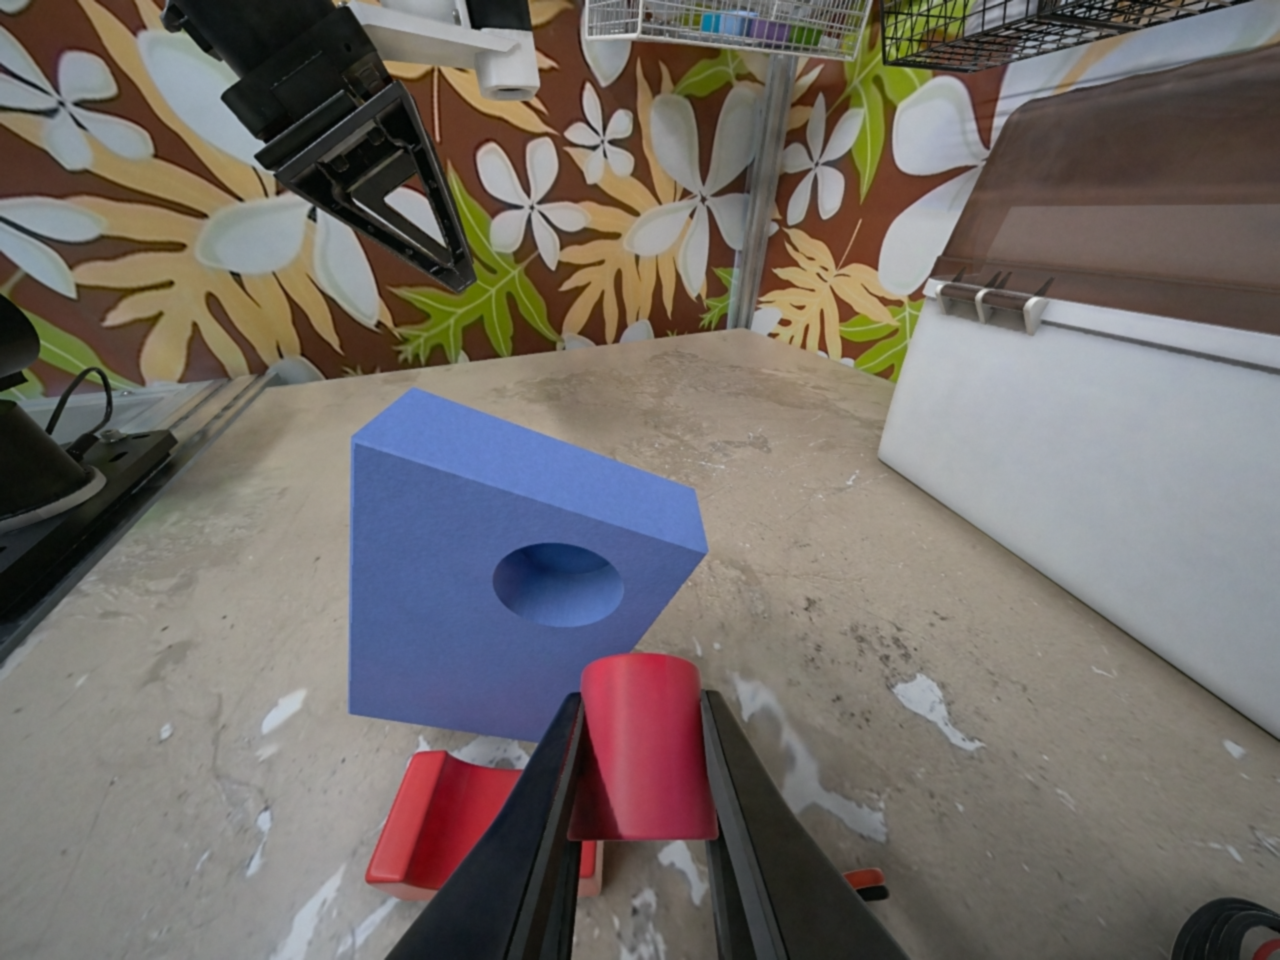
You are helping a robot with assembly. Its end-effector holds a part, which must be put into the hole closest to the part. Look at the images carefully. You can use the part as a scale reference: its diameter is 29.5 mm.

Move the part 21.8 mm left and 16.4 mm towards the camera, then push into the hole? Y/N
No. Swing the part's tail end 11° towards the camera, pivoting on its leading end. Then make that move, and push it straight in.
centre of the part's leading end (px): (641, 672)
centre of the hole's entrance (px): (559, 589)
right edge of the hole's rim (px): (623, 592)
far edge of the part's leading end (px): (635, 689)
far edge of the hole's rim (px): (560, 627)
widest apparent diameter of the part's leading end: 118 px
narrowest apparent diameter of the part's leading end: 38 px
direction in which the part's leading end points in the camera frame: [-0.01, -0.72, 0.69]
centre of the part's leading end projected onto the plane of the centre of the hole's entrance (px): (640, 631)
